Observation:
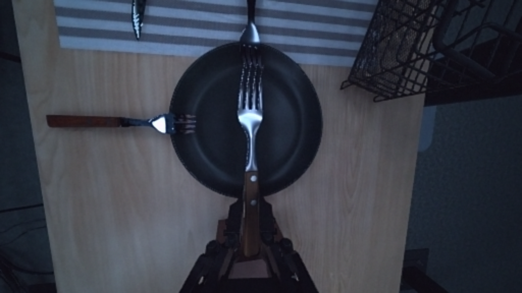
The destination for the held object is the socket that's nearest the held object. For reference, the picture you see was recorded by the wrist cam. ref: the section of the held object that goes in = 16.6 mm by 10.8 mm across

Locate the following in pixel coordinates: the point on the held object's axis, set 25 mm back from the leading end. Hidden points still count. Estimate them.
(251, 232)
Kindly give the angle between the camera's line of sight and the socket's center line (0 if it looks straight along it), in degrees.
48.7
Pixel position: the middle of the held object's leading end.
(251, 252)
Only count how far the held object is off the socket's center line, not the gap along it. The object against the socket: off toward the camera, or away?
toward the camera
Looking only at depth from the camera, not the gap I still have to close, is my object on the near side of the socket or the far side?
It's on the near side.
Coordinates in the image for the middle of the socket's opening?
(252, 251)
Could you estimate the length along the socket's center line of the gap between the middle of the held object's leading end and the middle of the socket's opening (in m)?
0.001
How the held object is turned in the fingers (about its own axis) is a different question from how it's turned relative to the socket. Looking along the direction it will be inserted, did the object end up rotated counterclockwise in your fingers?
Yes
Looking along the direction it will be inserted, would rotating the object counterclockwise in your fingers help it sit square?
No
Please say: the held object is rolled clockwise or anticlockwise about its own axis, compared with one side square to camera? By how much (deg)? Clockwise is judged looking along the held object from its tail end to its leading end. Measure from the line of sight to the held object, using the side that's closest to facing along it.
12.8° anticlockwise
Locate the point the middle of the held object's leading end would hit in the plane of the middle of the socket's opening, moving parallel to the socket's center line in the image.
(251, 253)
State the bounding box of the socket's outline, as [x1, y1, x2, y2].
[244, 246, 260, 256]
